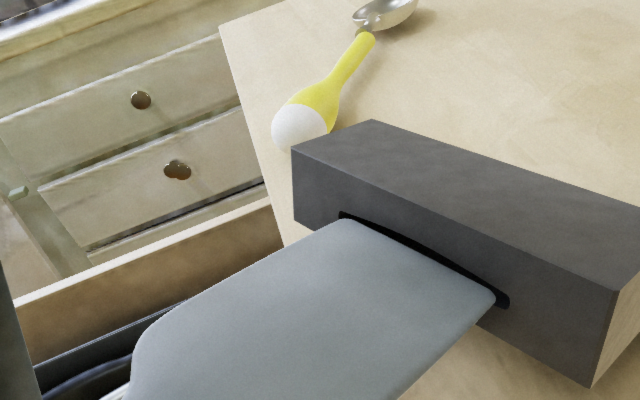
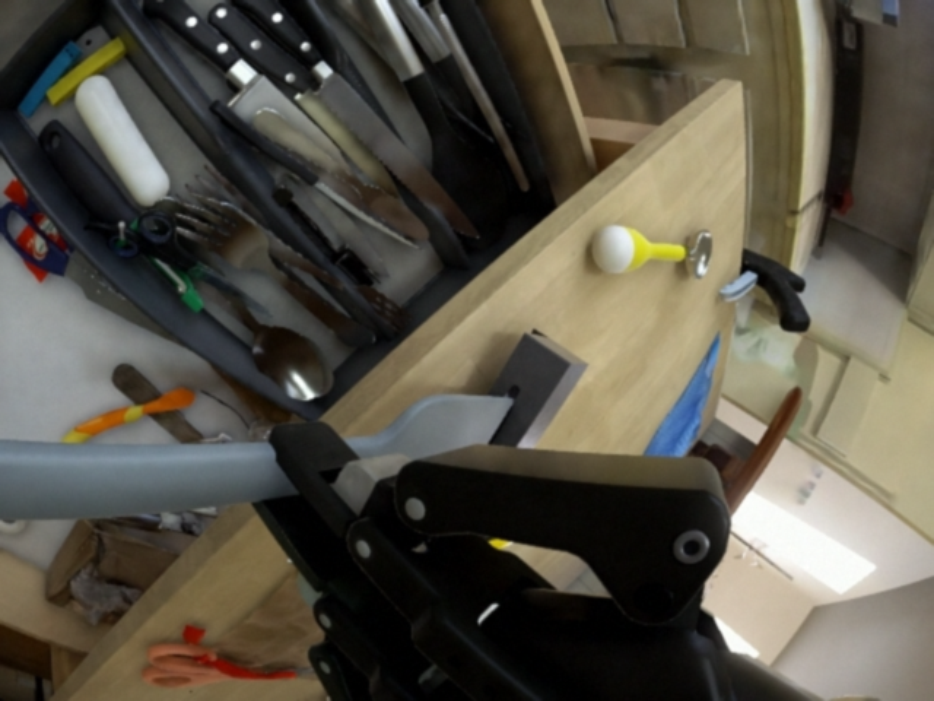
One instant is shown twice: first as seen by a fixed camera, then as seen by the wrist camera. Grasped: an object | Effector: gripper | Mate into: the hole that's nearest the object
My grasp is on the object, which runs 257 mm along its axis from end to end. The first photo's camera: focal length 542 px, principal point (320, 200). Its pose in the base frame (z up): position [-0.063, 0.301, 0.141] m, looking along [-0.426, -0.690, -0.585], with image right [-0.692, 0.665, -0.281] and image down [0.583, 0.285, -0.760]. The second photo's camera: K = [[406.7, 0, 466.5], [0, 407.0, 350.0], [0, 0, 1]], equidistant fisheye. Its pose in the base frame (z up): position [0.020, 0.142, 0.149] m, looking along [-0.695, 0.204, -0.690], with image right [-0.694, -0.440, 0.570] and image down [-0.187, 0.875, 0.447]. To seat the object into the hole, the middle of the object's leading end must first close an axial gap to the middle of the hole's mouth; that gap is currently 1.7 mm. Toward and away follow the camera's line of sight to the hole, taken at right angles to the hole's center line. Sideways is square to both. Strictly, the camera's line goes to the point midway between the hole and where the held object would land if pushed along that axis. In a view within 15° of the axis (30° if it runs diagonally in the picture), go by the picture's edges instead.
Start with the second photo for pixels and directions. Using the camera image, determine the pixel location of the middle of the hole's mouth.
(486, 435)

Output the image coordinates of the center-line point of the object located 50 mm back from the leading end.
(423, 452)

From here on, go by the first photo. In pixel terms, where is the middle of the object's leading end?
(414, 250)

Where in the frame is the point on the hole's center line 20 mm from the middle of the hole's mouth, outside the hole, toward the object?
(363, 283)

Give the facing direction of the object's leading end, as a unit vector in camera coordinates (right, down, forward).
[0.74, -0.41, 0.54]

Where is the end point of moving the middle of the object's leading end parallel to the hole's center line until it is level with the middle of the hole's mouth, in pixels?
(418, 248)

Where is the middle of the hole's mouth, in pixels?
(412, 253)

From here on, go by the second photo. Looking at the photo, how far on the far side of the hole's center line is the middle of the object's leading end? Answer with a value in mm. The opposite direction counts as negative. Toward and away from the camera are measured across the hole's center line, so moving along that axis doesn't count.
0

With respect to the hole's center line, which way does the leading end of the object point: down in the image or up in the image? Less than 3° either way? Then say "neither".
down

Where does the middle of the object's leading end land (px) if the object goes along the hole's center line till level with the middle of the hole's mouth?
(489, 441)

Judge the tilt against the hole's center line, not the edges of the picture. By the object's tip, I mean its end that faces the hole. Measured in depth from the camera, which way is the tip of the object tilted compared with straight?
Toward the camera

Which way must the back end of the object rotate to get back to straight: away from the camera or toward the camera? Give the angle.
Toward the camera, 4°

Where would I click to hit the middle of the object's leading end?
(487, 441)

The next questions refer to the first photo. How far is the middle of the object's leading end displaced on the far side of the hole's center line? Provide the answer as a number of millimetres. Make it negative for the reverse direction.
-3

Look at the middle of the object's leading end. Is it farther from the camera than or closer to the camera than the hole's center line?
closer
